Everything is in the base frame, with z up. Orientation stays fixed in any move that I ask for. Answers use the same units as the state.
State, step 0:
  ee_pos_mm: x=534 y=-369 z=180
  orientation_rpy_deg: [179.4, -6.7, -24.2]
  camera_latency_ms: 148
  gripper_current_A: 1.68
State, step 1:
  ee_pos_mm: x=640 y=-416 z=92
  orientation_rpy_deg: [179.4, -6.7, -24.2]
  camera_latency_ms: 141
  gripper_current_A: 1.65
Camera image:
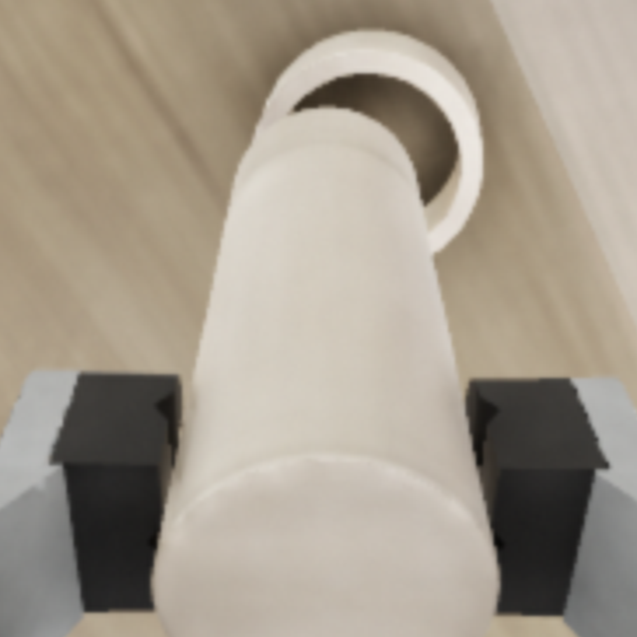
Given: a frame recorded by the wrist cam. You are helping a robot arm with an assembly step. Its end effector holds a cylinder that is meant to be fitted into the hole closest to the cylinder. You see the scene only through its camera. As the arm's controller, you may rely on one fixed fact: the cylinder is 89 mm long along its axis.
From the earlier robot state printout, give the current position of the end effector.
x=640 y=-416 z=92

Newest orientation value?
[179.4, -6.7, -24.2]
